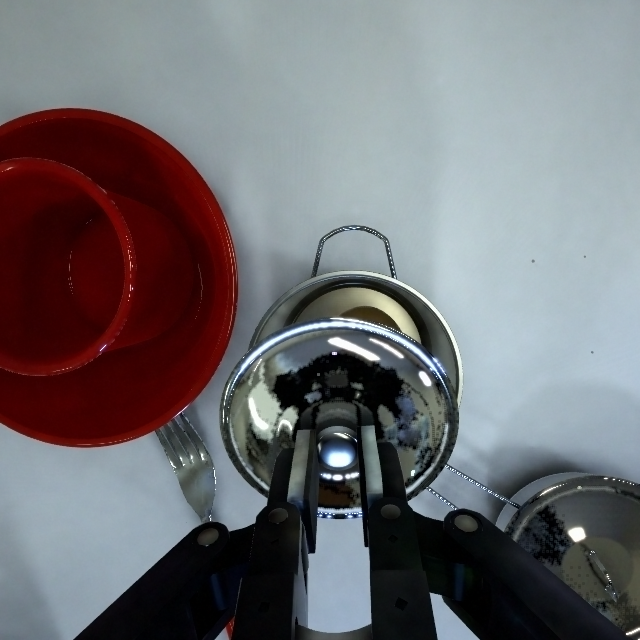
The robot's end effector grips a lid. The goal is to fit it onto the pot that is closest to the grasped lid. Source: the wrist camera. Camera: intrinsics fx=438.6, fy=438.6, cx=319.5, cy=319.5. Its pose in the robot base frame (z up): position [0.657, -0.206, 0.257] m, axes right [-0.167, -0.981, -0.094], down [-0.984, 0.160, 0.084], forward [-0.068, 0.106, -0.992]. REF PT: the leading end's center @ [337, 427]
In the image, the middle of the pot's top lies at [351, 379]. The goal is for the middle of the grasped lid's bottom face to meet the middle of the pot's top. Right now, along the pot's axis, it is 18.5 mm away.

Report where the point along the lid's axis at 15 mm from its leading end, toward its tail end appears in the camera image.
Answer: [337, 451]
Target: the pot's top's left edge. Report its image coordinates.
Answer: [243, 377]
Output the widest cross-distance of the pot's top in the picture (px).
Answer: 219 px
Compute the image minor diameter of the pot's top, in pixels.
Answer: 213 px
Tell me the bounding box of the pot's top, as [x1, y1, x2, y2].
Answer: [244, 270, 462, 484]
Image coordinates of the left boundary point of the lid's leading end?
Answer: [219, 427]
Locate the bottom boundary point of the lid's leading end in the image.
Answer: [337, 519]
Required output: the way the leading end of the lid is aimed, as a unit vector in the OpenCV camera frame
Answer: [0.04, -0.36, 0.93]
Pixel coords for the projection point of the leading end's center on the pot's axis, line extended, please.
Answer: [350, 390]
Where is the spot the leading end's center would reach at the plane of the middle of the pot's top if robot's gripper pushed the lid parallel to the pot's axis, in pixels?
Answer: [340, 413]
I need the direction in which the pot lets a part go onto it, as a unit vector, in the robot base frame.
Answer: [0.00, 0.00, -1.00]
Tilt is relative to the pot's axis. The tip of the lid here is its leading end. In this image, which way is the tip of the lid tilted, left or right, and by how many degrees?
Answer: Left, 3.0 degrees
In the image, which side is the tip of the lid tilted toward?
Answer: Left
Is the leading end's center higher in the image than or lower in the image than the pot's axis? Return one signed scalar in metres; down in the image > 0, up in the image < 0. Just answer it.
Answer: 0.0153
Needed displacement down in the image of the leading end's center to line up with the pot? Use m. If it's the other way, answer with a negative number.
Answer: -0.0153
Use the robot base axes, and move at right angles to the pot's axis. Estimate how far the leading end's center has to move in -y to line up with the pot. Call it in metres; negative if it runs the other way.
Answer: 0.0073
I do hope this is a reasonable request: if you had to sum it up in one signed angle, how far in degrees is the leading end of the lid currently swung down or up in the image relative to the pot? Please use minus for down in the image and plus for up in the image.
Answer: +16.5°
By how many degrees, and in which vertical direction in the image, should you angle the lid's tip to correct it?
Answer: 16.5° down
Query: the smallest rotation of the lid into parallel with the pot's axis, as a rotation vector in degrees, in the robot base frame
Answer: [0, 17, 0]
